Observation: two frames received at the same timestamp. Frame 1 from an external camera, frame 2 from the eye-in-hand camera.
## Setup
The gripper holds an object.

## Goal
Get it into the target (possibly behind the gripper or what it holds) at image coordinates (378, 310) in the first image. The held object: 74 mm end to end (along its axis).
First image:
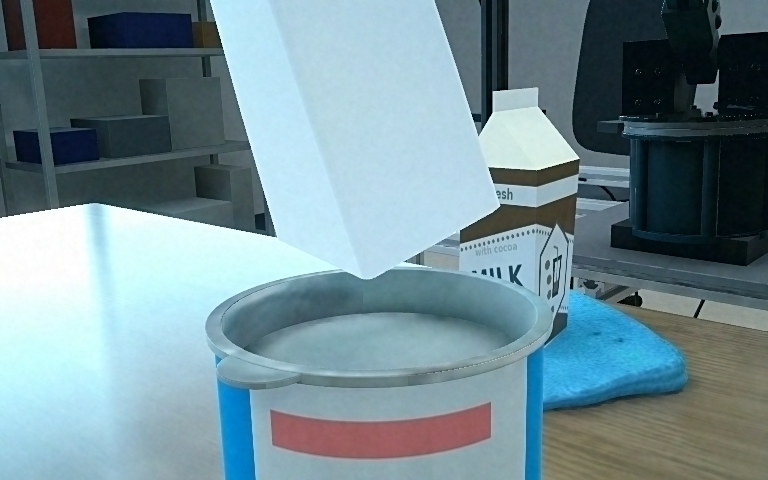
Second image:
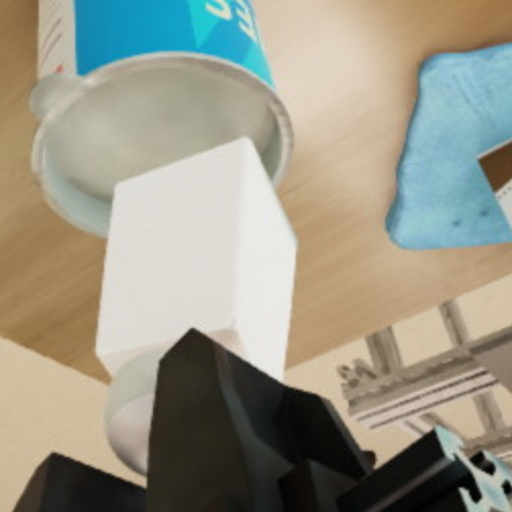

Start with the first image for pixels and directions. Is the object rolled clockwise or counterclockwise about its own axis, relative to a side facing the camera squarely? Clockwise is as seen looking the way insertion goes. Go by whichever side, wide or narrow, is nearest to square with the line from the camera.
Counterclockwise
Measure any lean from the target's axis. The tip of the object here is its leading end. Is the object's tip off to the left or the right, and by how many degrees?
The right, 14°
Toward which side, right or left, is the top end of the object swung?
left
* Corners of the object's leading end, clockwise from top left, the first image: [274, 240], [394, 177], [503, 208], [367, 288]
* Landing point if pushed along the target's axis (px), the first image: [385, 296]
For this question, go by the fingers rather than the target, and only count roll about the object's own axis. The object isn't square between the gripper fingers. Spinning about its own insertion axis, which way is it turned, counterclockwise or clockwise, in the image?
clockwise
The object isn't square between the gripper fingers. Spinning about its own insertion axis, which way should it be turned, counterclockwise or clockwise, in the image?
counterclockwise
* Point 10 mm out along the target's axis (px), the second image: [167, 192]
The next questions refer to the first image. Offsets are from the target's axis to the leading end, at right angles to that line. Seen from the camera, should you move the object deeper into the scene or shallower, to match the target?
Shallower
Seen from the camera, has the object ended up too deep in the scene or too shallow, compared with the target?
Too deep
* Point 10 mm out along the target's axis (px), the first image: [377, 260]
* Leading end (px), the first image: [382, 225]
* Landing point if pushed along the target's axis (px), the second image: [196, 168]
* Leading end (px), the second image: [204, 212]
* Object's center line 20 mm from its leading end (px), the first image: [355, 134]
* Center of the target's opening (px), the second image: [163, 163]
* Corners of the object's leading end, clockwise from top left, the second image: [107, 181], [254, 133], [298, 242], [161, 281]
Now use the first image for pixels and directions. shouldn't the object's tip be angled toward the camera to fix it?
yes
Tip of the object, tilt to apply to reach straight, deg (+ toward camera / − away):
13°
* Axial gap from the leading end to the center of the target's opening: 15.2 mm
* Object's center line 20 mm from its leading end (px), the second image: [199, 262]
